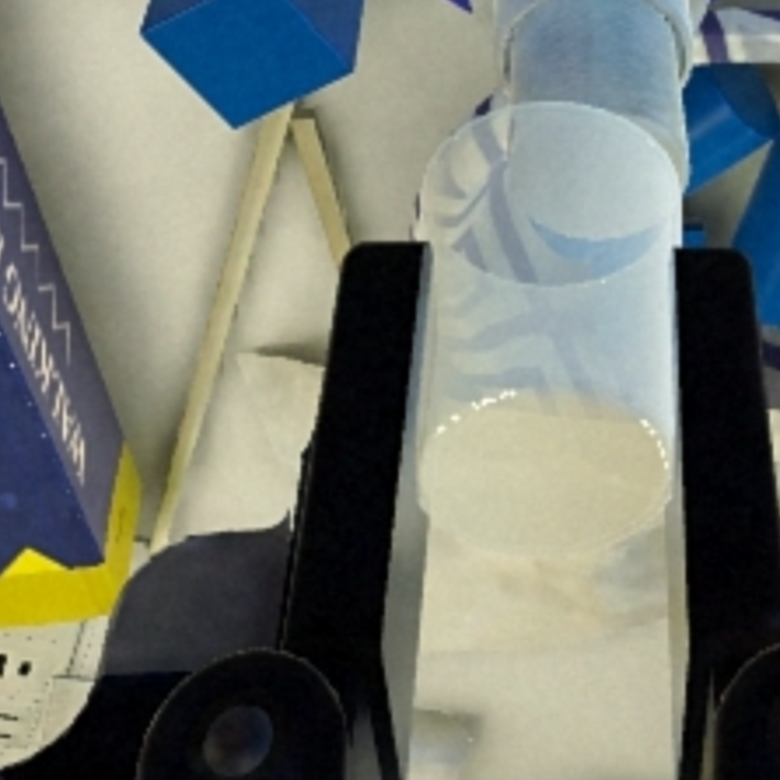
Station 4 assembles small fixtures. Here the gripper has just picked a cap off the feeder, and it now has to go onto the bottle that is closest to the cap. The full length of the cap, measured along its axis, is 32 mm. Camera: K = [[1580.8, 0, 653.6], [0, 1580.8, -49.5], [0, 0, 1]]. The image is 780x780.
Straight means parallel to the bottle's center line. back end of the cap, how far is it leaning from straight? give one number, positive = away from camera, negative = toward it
-2°
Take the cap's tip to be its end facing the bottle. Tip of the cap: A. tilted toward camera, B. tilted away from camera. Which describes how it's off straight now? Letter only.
B
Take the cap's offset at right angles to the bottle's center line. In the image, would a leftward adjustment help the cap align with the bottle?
No
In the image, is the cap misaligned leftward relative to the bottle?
Yes
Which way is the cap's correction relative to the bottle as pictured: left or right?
Right
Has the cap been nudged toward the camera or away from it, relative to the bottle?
Away from it
